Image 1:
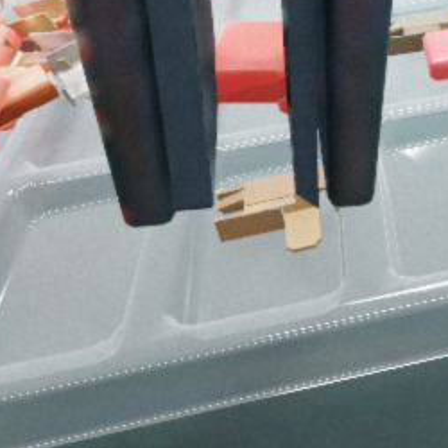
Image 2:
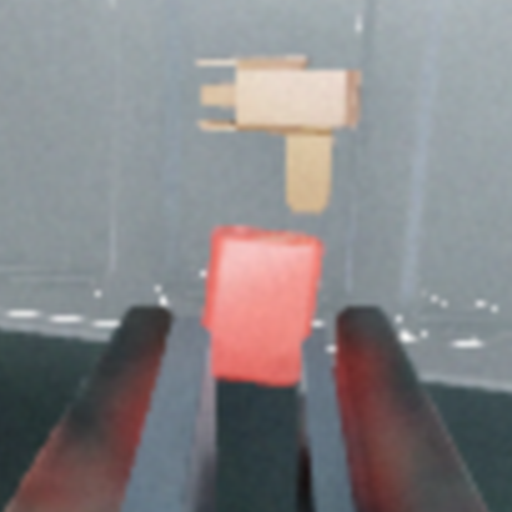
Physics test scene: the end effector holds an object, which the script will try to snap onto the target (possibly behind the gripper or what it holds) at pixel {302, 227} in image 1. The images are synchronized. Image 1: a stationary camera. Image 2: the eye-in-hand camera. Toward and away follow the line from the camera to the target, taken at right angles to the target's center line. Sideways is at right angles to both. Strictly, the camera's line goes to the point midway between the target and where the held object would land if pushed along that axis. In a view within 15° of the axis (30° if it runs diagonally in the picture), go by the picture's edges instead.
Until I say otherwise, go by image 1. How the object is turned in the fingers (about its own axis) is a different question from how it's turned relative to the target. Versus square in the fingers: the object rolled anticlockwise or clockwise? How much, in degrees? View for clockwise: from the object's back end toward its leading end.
7 degrees clockwise
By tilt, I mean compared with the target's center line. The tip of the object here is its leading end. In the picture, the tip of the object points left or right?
left
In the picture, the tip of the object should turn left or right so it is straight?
right
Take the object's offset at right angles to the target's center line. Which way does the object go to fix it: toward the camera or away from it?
Away from the camera, 5.8 mm.
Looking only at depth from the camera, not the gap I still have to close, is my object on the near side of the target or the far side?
It's on the near side.
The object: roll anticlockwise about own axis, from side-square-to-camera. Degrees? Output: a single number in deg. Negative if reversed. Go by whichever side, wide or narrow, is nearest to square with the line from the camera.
-8
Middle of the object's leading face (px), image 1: [254, 80]
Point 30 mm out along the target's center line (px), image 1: [243, 17]
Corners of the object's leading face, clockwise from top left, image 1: [223, 55], [296, 56], [288, 107], [206, 107]
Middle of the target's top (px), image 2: [307, 173]
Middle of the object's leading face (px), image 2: [259, 297]
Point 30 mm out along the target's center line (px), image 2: [247, 236]
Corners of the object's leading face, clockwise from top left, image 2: [215, 220], [321, 233], [300, 369], [200, 357]
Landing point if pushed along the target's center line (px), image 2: [306, 230]
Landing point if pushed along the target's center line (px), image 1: [304, 256]
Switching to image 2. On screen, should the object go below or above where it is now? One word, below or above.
above
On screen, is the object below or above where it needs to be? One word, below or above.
below
